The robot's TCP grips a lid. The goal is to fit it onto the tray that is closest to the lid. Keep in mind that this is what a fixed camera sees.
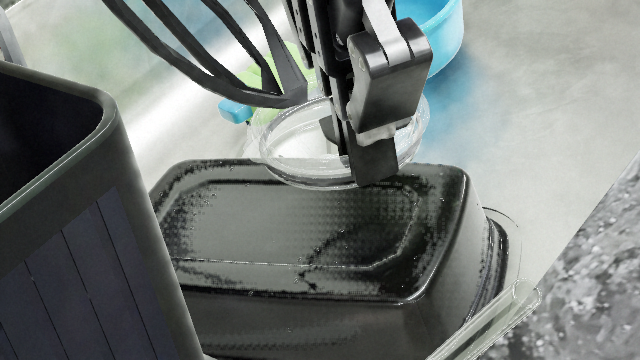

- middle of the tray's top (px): (282, 220)
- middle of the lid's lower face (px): (341, 144)
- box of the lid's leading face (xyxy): [262, 101, 421, 191]
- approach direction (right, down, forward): [0.21, 0.78, 0.58]
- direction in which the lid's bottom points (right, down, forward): [0.15, 0.82, 0.56]
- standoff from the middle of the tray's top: 37.4 mm
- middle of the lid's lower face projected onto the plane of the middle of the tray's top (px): (356, 202)
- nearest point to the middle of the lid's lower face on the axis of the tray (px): (265, 163)

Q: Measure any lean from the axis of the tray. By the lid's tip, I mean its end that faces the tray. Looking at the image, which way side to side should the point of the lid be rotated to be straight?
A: Right

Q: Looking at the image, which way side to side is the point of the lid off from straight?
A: Left

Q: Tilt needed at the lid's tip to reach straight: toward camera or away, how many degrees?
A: Away, 2°

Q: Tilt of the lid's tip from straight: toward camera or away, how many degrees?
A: Toward, 2°
